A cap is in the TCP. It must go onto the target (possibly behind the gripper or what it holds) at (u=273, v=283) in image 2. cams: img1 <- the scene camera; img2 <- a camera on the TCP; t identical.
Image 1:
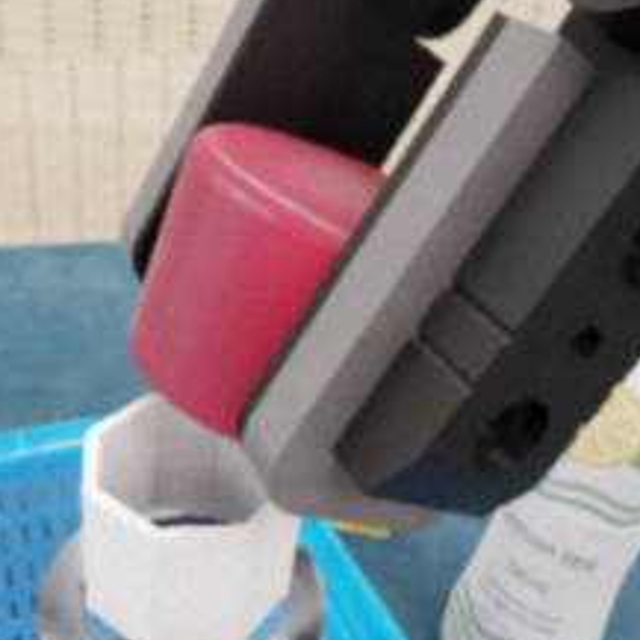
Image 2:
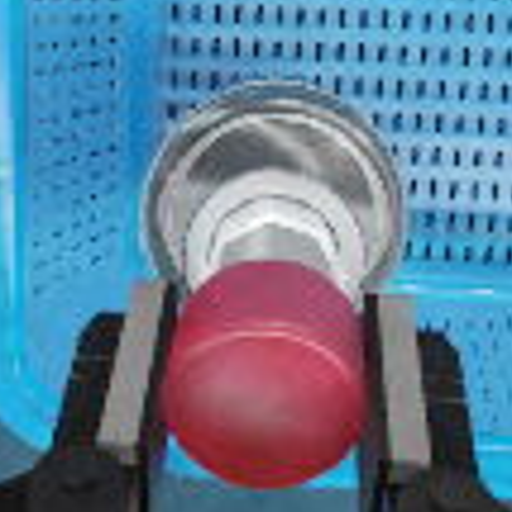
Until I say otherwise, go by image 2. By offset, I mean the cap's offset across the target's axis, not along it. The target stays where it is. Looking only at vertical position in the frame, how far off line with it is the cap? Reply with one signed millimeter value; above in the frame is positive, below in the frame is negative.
-7.5 mm

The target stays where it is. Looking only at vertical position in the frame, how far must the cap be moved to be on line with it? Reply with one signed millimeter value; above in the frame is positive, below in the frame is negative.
+7.5 mm

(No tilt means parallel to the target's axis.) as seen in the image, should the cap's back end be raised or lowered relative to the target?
it should be raised.

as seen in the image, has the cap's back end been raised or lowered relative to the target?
it's been lowered.

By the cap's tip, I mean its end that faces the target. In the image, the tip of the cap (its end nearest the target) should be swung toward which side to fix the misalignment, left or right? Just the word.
left

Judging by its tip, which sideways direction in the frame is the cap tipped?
Right

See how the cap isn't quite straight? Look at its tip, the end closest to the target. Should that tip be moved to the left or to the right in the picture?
Left
